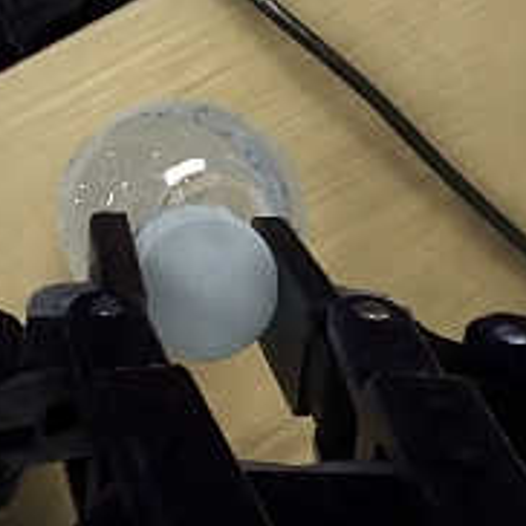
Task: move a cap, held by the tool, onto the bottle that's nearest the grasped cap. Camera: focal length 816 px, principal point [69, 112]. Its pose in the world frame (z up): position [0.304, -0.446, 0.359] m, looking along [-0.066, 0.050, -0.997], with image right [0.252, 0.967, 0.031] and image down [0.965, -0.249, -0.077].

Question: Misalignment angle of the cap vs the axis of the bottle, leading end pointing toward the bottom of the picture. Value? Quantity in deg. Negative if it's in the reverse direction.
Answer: -4
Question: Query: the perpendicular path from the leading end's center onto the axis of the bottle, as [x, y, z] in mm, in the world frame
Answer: [-5.7, 9.3, 0.0]
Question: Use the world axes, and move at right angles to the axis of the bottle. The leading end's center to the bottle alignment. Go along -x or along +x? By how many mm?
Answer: -x, 5.7 mm
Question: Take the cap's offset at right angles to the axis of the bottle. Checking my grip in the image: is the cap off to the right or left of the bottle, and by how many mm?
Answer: Left, 7.5 mm
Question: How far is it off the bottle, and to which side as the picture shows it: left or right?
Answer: 7.5 mm to the left
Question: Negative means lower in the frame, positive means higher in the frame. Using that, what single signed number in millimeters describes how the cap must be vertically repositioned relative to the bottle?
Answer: +7.8 mm
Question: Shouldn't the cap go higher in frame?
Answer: Yes
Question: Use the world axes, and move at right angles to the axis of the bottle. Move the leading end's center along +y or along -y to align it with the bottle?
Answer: +y
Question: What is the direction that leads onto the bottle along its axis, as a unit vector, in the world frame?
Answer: [0.00, 0.00, -1.00]
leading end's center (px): [192, 274]
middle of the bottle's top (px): [221, 231]
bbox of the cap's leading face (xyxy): [119, 200, 265, 348]
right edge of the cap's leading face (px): [266, 274]
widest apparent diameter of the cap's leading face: 148 px
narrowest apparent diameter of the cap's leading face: 145 px
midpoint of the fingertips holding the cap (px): [184, 257]
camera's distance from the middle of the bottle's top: 17.2 cm
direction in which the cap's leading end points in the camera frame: [-0.04, 0.00, 1.00]
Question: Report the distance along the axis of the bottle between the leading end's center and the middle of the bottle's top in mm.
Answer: Unclear from nearly end-on: probably 0 to 16 mm. A look from the side would help.
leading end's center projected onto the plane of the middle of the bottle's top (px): [185, 269]
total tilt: 4°
